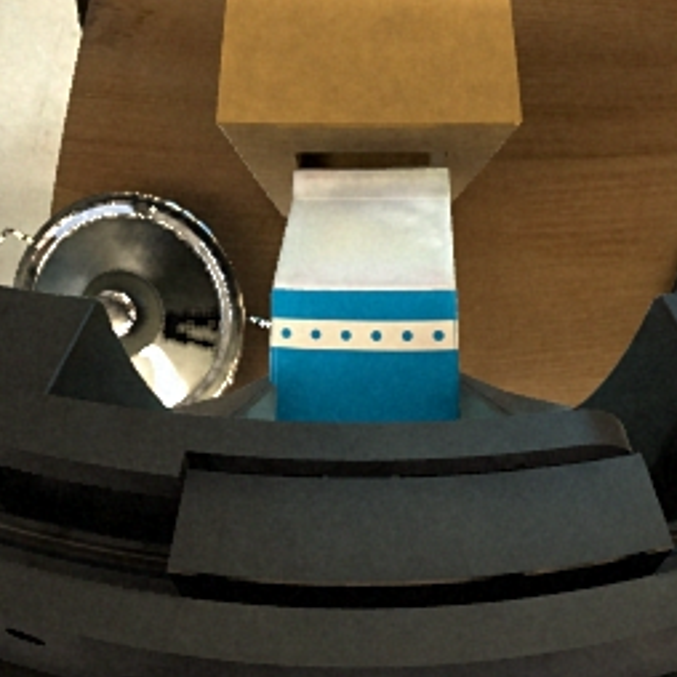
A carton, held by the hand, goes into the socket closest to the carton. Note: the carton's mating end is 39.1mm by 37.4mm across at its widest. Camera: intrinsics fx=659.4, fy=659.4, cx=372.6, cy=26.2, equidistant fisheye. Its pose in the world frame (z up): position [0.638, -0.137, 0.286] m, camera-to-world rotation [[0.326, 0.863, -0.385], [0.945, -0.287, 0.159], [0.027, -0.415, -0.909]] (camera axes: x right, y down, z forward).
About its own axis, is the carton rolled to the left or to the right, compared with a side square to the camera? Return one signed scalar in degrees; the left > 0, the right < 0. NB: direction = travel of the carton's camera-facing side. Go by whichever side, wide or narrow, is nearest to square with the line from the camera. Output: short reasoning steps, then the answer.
Across its leading end, its midline runs from x=295, y=169 to x=447, y=164
Square to the camera, that would run from x=293, y=167 to x=446, y=166
So it's rolled about 7° to the left
Final answer: 7
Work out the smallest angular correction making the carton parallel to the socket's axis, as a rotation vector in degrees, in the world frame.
[0, 0, 0]
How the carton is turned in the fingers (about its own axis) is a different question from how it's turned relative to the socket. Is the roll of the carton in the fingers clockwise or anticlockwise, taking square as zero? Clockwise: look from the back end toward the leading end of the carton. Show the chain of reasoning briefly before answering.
Across its leading end, its midline runs from x=295, y=169 to x=447, y=164
Square in the fingers, that would run from x=293, y=167 to x=446, y=167
So it's rolled about 8° anticlockwise
Final answer: Anticlockwise
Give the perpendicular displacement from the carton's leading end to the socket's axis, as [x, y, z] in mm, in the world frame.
[0.0, 0.1, -25.1]
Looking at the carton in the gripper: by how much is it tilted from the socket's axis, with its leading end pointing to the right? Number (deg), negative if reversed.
0
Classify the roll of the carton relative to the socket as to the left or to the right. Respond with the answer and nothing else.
Left
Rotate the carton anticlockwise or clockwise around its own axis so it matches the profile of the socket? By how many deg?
8° clockwise
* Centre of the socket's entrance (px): x=368, y=168
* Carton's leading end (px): x=370, y=167
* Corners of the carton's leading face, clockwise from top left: x=293, y=168, x=447, y=163, x=447, y=166, x=296, y=170
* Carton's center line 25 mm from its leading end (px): x=370, y=270
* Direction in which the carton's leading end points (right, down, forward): [-0.01, -0.91, 0.41]
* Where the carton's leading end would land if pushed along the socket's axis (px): x=370, y=147
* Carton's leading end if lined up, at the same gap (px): x=368, y=186
